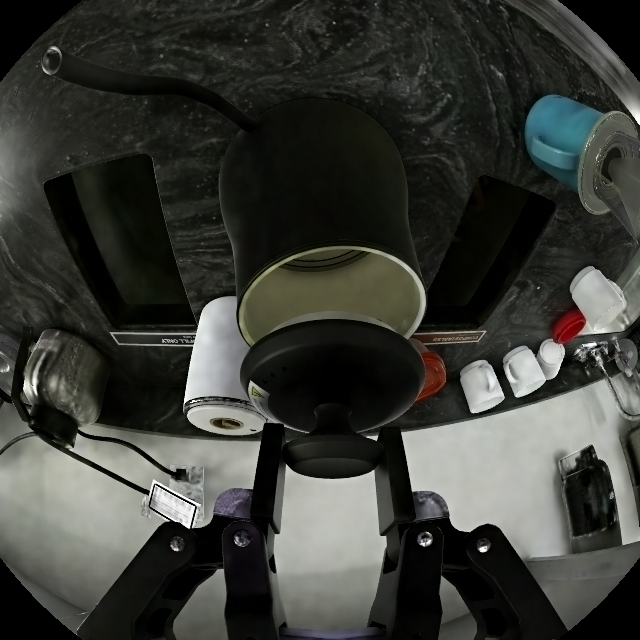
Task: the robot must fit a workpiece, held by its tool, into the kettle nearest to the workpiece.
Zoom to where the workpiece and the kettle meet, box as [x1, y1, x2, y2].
[210, 220, 550, 560]
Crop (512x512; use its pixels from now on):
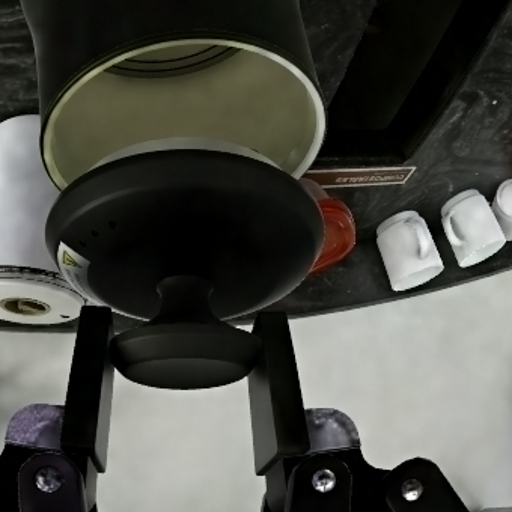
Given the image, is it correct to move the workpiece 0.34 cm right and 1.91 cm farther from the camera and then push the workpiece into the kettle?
No. That move goes the wrong way. Swing the workpiece's tail end 5° right and 7° farther from the camera, pivoting on its leading end. Shift the workpiece 0.34 cm right and 1.91 cm closer to the camera. Then guide it straight in.
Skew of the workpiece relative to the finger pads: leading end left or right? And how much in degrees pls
0°
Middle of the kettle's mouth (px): x=187, y=157
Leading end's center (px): x=184, y=221
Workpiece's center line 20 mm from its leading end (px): x=185, y=279
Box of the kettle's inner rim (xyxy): [51, 45, 318, 225]
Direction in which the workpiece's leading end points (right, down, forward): [0.02, -0.68, 0.73]
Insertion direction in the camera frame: [-0.08, -0.76, 0.64]
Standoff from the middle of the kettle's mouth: 0.91 cm
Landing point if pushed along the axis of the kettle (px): x=181, y=196
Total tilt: 9°
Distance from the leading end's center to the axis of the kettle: 1.94 cm
